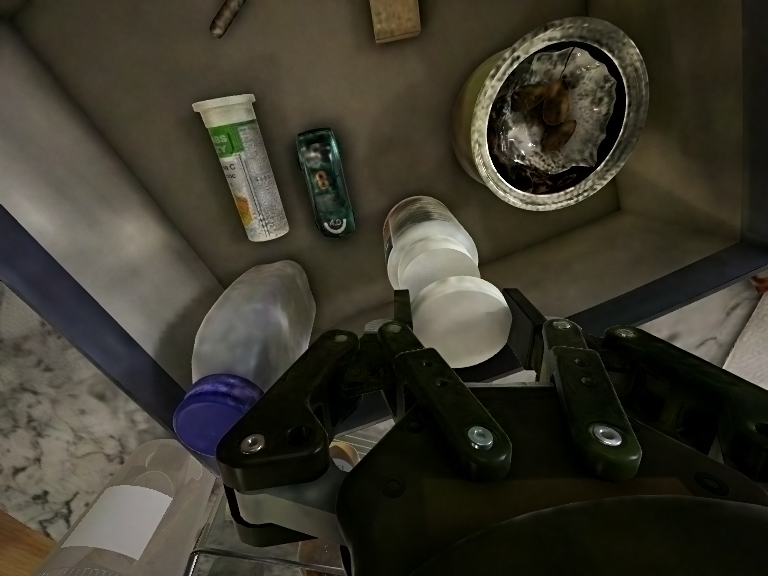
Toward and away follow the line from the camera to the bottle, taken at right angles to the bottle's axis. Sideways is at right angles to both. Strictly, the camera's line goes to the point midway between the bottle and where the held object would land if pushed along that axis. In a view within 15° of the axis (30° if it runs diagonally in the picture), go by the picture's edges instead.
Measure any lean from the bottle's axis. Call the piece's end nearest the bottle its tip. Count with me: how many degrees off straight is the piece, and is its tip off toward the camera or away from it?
6 degrees, toward the camera.

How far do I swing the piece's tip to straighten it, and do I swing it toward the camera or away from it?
6°, away from the camera

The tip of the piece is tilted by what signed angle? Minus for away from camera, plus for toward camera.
+6°

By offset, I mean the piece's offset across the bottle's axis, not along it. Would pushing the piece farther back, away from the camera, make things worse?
Yes

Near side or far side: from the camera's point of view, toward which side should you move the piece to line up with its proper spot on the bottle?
Near side

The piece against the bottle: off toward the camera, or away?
away

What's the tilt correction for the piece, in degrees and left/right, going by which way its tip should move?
4° left

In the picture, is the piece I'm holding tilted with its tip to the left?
No

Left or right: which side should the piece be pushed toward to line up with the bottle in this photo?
left
